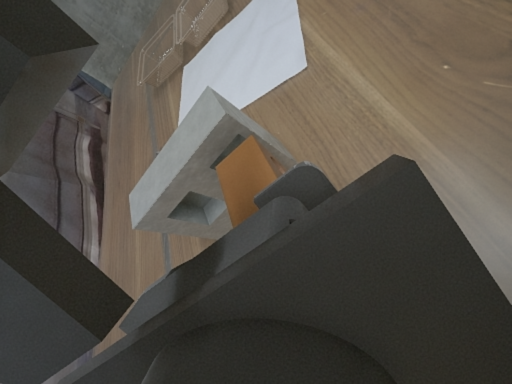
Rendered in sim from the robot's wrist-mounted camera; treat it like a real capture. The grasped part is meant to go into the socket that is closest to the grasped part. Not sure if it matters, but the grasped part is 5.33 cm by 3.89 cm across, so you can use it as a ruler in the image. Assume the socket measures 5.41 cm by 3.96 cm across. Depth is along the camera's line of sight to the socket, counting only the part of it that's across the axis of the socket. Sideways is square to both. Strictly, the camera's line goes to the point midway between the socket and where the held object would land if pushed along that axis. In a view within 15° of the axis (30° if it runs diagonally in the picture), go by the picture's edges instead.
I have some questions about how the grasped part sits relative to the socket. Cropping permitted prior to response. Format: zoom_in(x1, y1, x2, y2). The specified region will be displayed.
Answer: zoom_in(180, 70, 310, 200)
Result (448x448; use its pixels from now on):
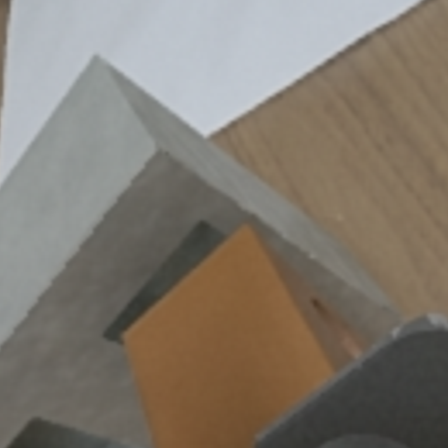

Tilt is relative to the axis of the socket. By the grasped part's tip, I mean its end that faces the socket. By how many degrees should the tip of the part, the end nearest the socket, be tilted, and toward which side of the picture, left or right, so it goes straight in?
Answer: 4° to the left

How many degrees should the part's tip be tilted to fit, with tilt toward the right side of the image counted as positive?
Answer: -4°

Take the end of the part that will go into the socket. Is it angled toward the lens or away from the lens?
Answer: Away from the lens

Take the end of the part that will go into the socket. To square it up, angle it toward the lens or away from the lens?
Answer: Toward the lens

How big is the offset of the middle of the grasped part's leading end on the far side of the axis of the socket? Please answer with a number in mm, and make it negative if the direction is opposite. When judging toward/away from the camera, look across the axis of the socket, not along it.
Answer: -9.4

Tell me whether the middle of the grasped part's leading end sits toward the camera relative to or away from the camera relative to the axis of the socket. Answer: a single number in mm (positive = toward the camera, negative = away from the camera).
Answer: 9.4

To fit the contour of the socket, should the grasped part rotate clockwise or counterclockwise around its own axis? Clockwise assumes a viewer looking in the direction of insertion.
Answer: counterclockwise

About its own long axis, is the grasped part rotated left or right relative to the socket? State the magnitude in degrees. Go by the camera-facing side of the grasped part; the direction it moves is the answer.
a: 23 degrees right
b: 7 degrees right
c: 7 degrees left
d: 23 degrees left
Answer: b

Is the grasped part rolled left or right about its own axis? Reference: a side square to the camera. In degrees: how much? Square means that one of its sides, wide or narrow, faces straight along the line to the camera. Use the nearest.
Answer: left, 18 degrees

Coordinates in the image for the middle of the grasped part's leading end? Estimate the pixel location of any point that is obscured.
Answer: (252, 339)

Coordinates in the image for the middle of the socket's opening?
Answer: (222, 318)

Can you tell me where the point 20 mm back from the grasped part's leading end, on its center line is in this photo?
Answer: (278, 390)

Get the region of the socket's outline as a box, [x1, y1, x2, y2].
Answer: [100, 218, 329, 395]

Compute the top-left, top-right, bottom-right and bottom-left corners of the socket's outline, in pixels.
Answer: (200, 218), (329, 302), (238, 395), (100, 336)

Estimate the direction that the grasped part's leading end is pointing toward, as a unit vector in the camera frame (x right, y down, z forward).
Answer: [-0.30, -0.66, 0.69]

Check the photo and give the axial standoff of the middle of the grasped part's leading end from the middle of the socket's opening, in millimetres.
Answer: 20.4 mm

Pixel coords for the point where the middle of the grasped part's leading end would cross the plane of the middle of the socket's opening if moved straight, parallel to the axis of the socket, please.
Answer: (221, 288)
